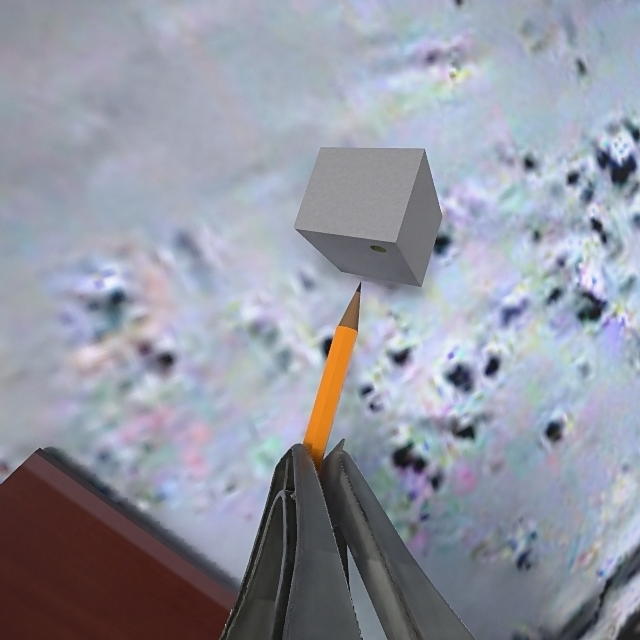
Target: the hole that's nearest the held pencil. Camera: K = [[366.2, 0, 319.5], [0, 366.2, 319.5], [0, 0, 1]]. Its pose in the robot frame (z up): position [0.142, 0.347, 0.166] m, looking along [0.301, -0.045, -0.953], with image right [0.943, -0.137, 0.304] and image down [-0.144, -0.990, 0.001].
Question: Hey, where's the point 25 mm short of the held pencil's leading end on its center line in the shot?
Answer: (340, 353)
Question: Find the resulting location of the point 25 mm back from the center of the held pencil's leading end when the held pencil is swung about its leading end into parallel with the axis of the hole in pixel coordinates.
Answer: (338, 352)
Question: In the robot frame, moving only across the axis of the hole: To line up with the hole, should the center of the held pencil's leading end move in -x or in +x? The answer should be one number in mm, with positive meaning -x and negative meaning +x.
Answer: -3.5
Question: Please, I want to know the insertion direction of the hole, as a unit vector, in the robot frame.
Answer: [0.45, 0.89, 0.00]
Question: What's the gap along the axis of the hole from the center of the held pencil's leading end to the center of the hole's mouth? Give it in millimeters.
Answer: 14.0 mm
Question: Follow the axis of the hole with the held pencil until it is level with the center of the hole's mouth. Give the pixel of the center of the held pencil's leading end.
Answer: (373, 242)
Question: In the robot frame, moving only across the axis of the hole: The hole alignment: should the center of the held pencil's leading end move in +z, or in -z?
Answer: -z
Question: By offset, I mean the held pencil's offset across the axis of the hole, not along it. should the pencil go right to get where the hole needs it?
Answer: yes
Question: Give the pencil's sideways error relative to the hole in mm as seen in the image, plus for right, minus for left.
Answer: -2.3 mm
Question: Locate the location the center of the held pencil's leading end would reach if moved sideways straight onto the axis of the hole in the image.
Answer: (366, 286)
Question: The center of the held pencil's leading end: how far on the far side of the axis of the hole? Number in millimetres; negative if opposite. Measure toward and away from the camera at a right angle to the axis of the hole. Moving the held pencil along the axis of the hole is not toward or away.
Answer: -4.8
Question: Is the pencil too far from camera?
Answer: No
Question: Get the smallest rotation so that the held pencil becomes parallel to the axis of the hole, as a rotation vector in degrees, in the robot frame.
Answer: [5, -3, 0]
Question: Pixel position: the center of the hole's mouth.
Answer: (378, 249)
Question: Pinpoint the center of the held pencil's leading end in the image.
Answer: (361, 281)
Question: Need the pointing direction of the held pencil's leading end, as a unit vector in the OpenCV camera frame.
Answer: [0.28, -0.94, 0.19]
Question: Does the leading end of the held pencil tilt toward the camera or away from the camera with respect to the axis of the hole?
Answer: away
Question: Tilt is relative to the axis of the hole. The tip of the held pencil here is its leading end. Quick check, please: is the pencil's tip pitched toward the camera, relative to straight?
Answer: No
